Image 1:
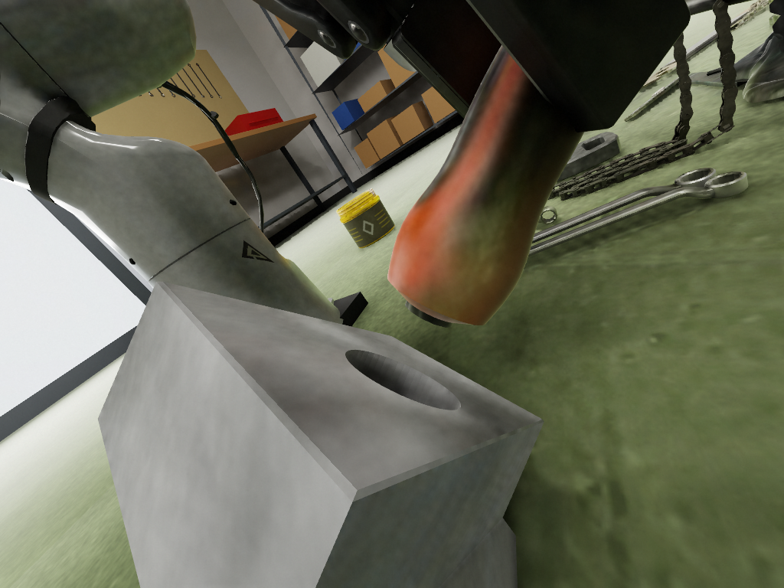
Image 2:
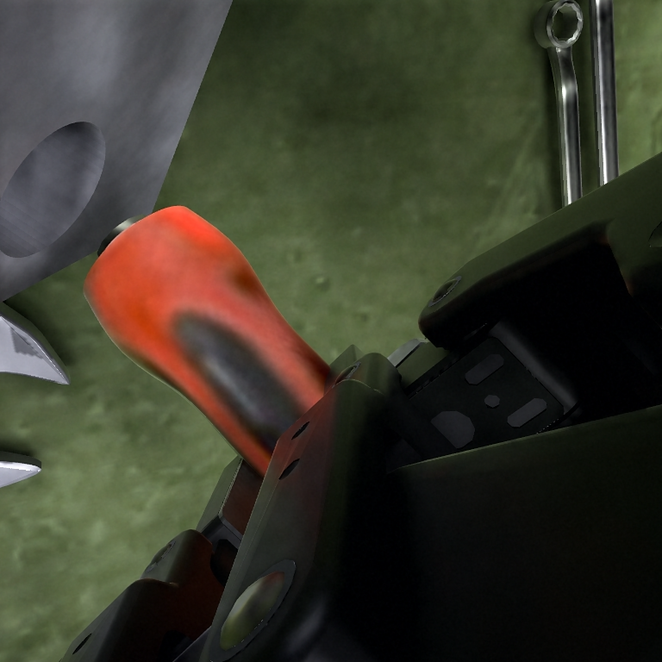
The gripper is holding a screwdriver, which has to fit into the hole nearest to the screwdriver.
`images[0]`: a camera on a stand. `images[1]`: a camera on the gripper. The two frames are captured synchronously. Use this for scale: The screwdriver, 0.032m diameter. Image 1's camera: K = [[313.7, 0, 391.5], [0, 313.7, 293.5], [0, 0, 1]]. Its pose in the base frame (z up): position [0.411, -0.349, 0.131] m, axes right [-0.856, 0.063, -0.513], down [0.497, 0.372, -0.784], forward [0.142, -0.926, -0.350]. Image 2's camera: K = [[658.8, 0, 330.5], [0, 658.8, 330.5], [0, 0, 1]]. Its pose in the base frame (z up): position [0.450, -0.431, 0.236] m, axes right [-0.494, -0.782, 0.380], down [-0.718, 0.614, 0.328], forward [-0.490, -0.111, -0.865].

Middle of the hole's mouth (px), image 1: [402, 376]
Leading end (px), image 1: [428, 314]
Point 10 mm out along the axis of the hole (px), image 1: [417, 342]
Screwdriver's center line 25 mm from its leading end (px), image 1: [470, 227]
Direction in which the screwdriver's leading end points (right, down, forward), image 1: [-0.40, 0.89, 0.24]
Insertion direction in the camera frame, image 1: [-0.40, 0.92, 0.00]
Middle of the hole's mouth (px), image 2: [54, 191]
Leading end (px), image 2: [124, 237]
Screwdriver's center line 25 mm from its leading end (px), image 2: [202, 323]
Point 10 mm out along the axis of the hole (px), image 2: [92, 217]
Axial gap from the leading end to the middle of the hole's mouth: 18 mm
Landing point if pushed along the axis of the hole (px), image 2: [53, 191]
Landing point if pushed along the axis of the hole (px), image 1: [401, 376]
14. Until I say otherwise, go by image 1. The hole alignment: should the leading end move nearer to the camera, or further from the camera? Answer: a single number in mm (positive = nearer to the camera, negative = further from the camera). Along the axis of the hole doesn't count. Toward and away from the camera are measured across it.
0
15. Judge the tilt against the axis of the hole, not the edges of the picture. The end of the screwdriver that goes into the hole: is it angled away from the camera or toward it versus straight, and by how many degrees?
Away from the camera, 13.7°
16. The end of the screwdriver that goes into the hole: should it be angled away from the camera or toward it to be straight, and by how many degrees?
Toward the camera, 13.7°
